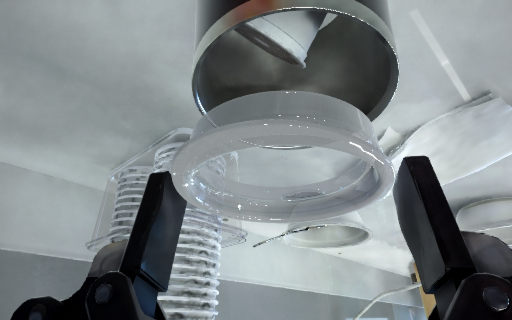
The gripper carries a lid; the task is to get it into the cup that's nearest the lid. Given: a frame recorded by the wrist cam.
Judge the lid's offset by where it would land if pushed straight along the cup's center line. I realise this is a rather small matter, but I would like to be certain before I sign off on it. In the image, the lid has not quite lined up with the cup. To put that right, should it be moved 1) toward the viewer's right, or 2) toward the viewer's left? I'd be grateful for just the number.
1
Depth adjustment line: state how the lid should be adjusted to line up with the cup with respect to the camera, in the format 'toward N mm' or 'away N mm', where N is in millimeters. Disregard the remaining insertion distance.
toward 10.6 mm
